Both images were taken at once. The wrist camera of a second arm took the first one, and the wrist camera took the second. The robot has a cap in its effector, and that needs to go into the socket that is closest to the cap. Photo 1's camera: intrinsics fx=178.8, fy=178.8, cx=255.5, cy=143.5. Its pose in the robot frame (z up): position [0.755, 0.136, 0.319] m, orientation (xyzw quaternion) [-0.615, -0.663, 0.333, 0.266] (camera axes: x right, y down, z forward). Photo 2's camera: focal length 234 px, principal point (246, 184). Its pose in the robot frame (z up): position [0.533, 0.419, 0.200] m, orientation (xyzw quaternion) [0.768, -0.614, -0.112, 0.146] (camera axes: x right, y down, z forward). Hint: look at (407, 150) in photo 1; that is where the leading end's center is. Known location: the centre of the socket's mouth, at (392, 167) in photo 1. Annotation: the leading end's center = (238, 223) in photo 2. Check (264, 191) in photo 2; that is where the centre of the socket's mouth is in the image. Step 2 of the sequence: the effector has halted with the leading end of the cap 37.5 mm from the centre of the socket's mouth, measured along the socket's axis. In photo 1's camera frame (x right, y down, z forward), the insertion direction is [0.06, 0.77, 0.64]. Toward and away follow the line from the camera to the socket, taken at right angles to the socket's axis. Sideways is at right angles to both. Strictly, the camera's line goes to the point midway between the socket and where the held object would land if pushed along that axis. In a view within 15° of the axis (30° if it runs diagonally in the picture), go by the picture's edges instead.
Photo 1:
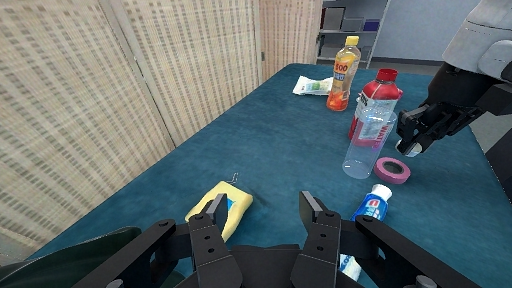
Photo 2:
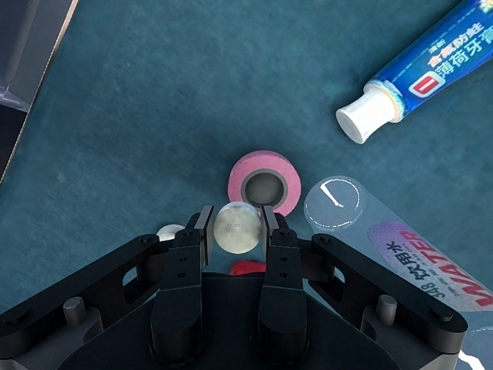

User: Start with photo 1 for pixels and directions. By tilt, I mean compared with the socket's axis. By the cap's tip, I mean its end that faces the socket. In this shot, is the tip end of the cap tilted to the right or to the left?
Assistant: It's tilted to the left.
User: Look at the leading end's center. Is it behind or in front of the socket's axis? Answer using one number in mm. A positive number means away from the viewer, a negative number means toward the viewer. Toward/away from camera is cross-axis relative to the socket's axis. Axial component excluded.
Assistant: 22.3
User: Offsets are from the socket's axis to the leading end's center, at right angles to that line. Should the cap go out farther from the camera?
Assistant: No
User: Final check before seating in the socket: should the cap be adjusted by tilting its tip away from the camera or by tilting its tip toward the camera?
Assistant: It should be adjusted by tilting its tip 10° toward the camera.
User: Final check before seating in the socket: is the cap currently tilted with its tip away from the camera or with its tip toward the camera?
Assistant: It is tilted with its tip 10° away from the camera.
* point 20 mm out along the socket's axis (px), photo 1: (397, 160)
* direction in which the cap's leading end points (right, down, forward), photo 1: [0.02, 0.57, 0.82]
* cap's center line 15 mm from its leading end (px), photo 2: (237, 229)
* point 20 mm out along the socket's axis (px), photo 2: (266, 201)
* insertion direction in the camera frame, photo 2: [-0.01, -0.36, 0.93]
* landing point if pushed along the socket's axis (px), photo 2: (239, 200)
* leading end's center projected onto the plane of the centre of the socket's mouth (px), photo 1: (399, 163)
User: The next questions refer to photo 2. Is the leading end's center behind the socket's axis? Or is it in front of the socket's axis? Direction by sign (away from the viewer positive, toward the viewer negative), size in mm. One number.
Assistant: 7.3
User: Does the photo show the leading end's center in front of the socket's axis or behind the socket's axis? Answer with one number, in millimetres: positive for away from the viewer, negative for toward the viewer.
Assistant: 7.3
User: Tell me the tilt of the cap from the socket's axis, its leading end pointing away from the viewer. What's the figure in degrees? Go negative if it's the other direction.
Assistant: 16
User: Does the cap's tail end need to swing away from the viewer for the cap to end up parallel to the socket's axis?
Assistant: yes
